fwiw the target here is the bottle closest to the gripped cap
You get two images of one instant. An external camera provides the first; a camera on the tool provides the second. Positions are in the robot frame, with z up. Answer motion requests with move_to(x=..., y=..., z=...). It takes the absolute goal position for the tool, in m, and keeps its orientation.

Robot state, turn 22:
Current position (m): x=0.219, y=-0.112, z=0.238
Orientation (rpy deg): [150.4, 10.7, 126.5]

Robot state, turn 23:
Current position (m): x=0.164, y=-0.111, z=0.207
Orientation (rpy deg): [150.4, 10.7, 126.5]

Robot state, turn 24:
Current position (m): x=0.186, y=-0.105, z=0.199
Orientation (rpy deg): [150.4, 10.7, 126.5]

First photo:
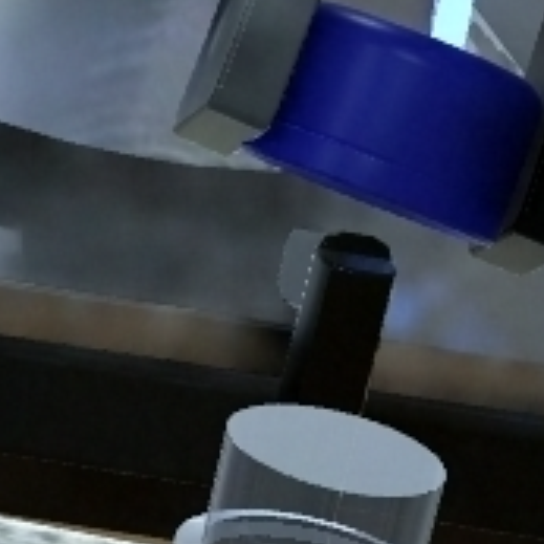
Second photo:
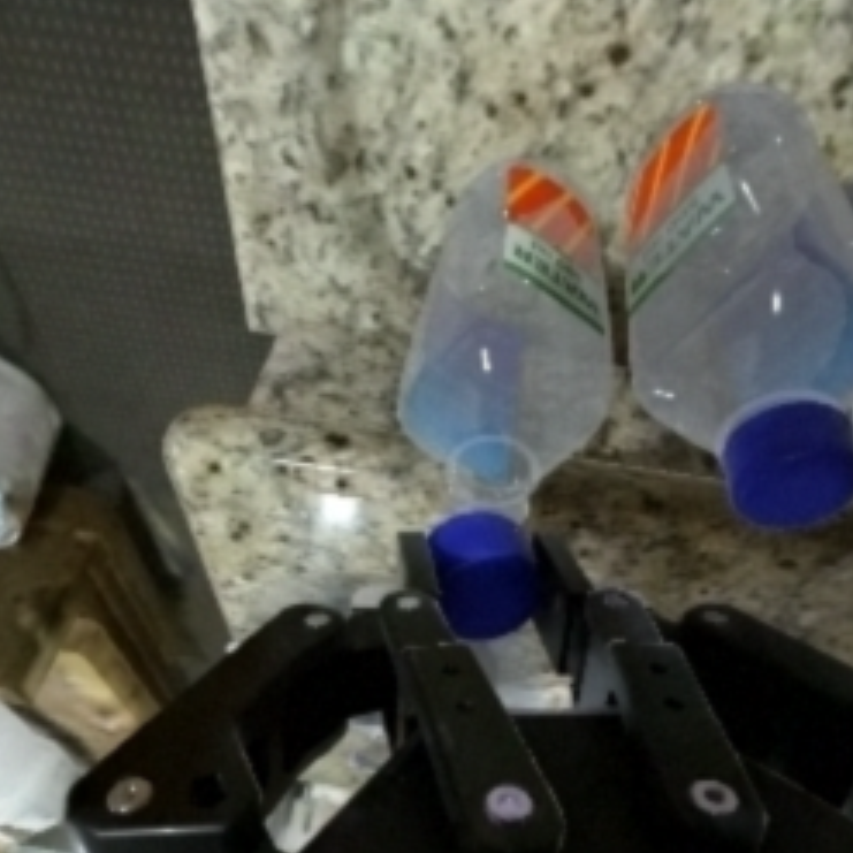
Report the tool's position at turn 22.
x=0.219, y=-0.112, z=0.238
